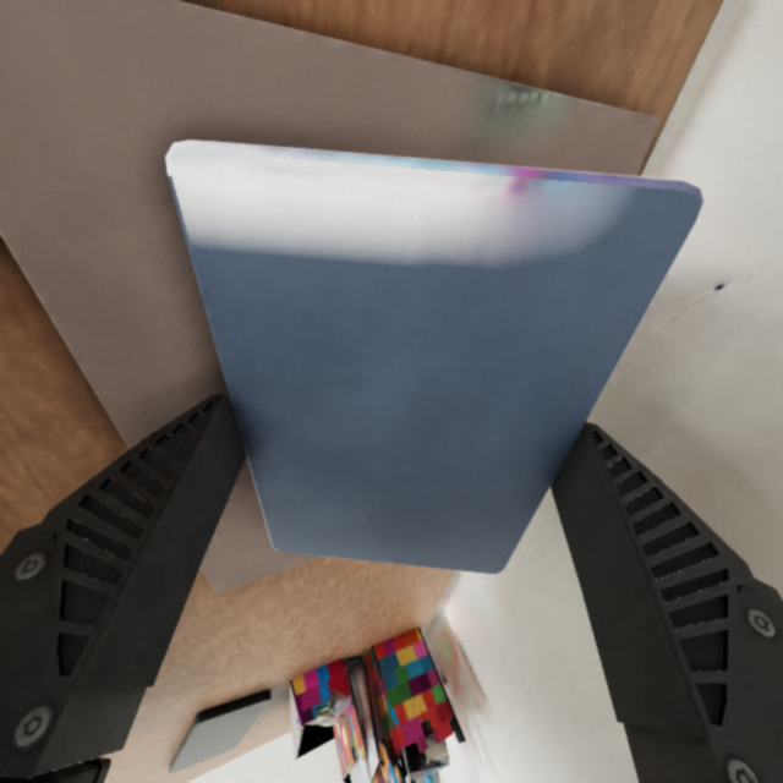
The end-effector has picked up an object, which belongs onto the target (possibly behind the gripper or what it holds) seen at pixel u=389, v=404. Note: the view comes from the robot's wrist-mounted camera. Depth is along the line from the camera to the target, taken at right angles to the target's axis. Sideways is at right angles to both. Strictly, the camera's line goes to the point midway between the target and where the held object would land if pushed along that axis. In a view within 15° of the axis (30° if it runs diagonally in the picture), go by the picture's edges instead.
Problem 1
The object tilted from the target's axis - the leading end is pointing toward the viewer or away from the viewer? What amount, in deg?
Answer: Away, 13°
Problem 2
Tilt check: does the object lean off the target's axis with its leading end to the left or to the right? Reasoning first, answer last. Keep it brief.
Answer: Leading end at [401, 420]
10 mm back along its center line: [400, 441]
If it were straight, that would be at [413, 440]
The difference has a component of 11.9 px to the left
At about 3.07 px/mm, that's 11.9 / 3.07 = 3.9 mm
Its back end leans asin(3.9 / 10) = 23° that way, so its leading end points to the right
Answer: Right
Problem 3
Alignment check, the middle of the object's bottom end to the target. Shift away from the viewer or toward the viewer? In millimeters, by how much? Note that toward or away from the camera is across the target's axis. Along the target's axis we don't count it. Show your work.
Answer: Leading end at [401, 420], target at [389, 404]
Gap along the axis ≈ 32.6 mm
Pushed straight on, it lands at [370, 371]
Its miss has a component of 37.6 px toward the viewer
Scale that way ≈ 1.67 px/mm
Offset = 37.6 / 1.67 = 22.5 mm
Answer: Away, 22.5 mm
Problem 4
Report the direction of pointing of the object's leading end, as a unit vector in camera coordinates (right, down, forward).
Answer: [0.07, -0.59, 0.81]
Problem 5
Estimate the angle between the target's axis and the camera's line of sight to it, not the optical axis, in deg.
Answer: 45°
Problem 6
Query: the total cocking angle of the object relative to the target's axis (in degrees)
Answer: 26°
